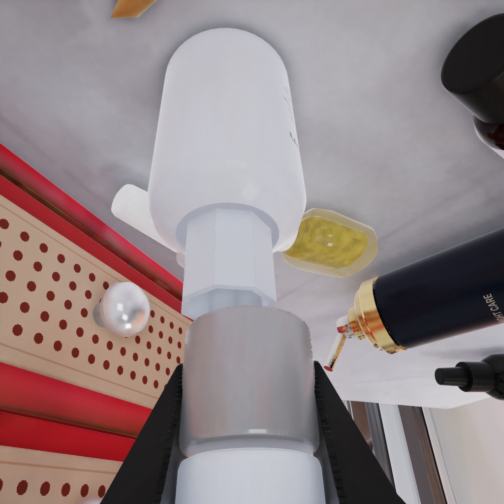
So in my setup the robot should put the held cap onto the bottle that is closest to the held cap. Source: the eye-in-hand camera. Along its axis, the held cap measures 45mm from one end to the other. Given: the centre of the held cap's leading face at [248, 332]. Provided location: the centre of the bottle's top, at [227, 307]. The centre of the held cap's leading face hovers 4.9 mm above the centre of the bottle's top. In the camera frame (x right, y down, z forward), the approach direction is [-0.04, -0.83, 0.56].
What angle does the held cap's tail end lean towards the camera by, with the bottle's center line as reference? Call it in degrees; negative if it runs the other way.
2
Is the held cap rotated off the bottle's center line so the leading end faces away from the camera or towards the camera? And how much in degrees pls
Away, 2°
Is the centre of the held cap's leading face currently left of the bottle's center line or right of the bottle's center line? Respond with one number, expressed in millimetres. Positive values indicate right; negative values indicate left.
4
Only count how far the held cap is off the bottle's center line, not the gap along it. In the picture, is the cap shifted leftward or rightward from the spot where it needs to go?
It's shifted rightward.
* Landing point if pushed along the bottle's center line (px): [247, 310]
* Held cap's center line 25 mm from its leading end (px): [249, 472]
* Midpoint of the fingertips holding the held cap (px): [248, 365]
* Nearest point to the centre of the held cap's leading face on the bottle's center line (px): [228, 330]
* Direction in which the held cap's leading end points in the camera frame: [-0.02, -0.80, 0.60]
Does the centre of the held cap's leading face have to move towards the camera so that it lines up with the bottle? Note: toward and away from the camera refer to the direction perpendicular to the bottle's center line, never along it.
Yes
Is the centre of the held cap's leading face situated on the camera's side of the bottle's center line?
No
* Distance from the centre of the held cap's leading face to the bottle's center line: 4 mm
